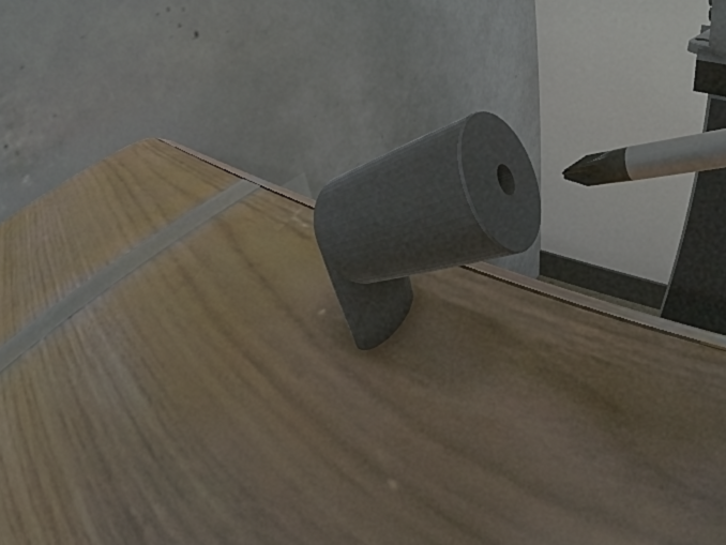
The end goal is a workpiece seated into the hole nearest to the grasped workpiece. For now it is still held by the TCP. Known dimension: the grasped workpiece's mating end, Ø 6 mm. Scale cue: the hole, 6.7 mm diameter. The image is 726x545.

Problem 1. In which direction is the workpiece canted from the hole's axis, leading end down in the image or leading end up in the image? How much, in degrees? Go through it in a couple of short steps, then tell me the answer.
Leading end at (564, 174)
20 mm back along its center line: (663, 158)
If it were straight, that would be at (663, 141)
The difference has a component of 15.0 px down in the image
At about 5.86 px/mm, that's 15.0 / 5.86 = 2.6 mm
Its rear end leans asin(2.6 / 20) = 7° that way, so its leading end points up in the image
Final answer: 7 degrees up

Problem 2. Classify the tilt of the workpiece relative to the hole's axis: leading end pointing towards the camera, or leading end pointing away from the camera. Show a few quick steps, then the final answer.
If it were straight, the workpiece would be seen about 70° from end-on
It's seen about 60° from end-on
Its rear end leans 70 - 60 = 10° towards the camera, so its leading end points away from the camera
Final answer: Away

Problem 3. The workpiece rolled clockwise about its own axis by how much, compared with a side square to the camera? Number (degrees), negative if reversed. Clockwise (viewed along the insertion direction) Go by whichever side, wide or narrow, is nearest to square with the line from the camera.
-23
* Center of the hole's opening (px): (506, 179)
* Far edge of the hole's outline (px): (513, 177)
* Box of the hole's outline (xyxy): [497, 164, 514, 195]
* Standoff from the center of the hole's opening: 11.9 mm
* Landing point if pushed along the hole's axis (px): (511, 191)
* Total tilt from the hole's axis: 13 degrees
